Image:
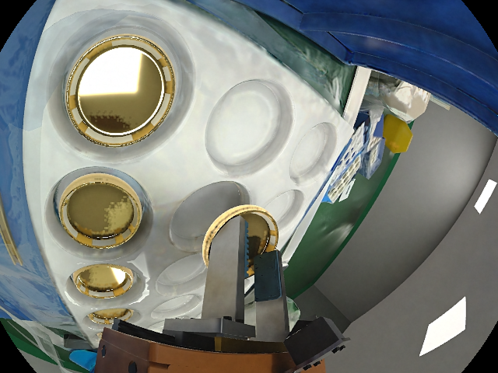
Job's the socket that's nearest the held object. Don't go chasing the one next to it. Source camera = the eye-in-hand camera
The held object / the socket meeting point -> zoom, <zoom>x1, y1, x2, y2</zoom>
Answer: <zoom>130, 130, 290, 290</zoom>
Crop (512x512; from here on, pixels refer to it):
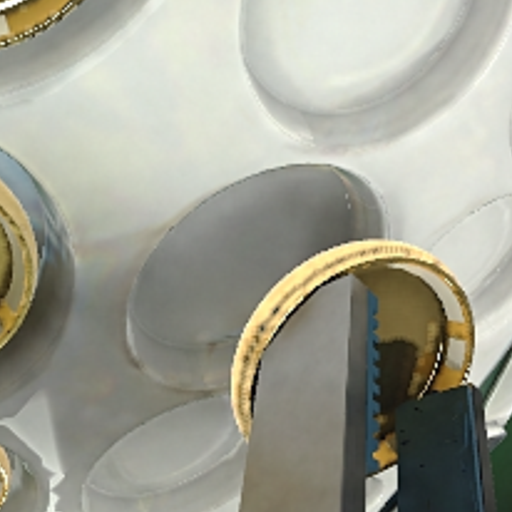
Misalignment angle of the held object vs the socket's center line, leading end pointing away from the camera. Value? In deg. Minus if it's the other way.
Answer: 20.8
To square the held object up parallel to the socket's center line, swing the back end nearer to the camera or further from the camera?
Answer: further
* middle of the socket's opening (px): (268, 290)
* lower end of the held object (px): (351, 360)
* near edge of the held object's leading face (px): (283, 274)
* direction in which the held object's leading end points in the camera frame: [-0.52, -0.22, 0.82]
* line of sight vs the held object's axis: 41.5°
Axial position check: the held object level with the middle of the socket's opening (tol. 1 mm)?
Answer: no
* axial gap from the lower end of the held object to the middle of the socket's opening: 34.3 mm
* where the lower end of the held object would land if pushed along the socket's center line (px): (287, 276)
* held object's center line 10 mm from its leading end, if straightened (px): (372, 387)
